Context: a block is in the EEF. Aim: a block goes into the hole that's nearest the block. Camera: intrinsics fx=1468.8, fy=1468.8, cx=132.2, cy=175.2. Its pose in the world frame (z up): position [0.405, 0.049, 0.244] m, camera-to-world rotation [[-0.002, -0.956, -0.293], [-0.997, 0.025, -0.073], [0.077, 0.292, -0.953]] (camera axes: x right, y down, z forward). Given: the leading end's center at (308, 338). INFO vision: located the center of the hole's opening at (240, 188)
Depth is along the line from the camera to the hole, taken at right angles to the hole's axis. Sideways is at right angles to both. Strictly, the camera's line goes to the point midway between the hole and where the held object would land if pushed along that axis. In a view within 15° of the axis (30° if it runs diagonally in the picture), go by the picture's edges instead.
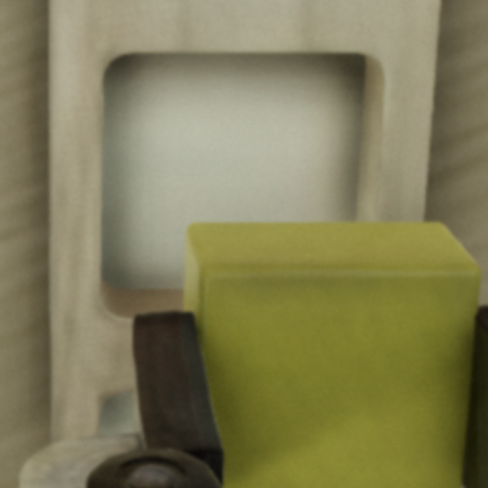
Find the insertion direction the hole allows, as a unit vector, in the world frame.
[0.00, 0.00, -1.00]
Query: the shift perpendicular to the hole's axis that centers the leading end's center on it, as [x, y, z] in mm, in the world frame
[10.0, 4.2, 0.0]
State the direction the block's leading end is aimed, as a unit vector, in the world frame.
[-0.01, -0.01, -1.00]
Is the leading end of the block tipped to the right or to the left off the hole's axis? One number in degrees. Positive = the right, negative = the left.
0
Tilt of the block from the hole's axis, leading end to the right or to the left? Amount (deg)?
0°
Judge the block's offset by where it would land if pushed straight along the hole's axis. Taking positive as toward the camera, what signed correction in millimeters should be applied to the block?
+10.9 mm
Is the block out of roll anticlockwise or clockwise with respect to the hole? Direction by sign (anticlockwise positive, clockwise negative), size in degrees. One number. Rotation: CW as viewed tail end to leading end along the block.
0
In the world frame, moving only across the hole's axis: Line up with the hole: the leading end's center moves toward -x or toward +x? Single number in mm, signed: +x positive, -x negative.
+10.0
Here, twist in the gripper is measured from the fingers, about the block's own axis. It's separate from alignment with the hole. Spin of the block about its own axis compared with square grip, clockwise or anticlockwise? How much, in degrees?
2° clockwise
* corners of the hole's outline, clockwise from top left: (102, 52), (387, 53), (368, 315), (99, 319)
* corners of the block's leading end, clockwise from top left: (185, 219), (444, 219), (424, 449), (177, 452)
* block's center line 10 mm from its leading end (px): (324, 371)
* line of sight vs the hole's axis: 20°
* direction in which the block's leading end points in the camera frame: [-0.07, -0.28, 0.96]
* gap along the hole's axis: 30.2 mm
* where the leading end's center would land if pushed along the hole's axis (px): (268, 254)
